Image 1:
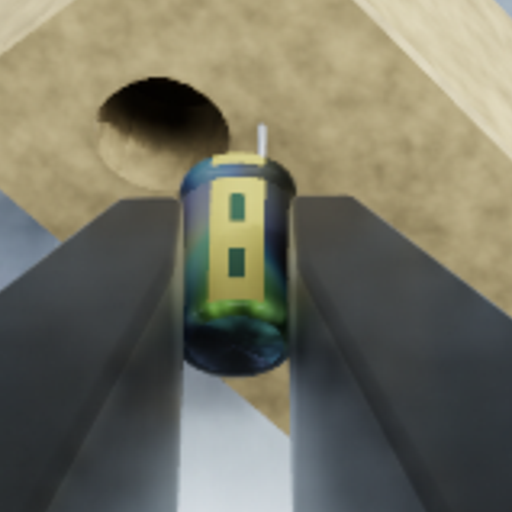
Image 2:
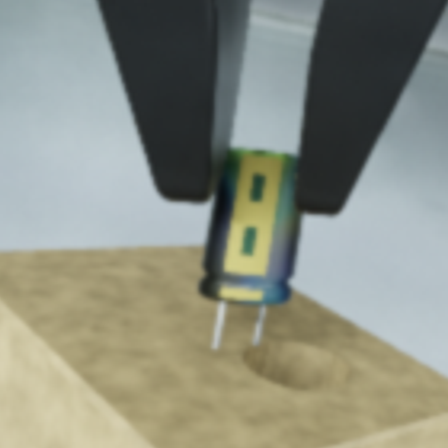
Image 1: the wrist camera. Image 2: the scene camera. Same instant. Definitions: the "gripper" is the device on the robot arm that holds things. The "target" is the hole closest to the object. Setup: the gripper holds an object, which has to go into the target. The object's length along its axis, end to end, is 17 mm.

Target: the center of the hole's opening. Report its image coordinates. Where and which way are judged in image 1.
(161, 134)

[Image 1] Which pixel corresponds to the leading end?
(239, 142)

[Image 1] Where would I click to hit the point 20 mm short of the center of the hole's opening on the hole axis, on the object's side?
(117, 327)

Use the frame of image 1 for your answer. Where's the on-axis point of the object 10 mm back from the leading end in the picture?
(237, 254)

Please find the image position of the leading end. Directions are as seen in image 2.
(236, 347)

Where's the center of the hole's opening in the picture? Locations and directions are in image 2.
(297, 364)

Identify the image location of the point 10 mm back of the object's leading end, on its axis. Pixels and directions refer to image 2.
(254, 233)

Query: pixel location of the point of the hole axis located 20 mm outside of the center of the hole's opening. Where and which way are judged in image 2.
(348, 147)

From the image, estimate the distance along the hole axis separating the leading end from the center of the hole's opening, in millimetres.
0.5

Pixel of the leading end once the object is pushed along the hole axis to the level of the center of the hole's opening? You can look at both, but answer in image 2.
(235, 353)

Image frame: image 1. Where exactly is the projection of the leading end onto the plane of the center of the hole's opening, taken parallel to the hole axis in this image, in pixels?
(239, 138)

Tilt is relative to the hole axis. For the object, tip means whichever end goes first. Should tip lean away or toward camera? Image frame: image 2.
away

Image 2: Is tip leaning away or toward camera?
toward

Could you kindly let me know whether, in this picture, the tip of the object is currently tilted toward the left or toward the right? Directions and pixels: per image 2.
The tip is tilted toward the right.

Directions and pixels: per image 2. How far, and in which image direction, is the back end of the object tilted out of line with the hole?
5° to the left
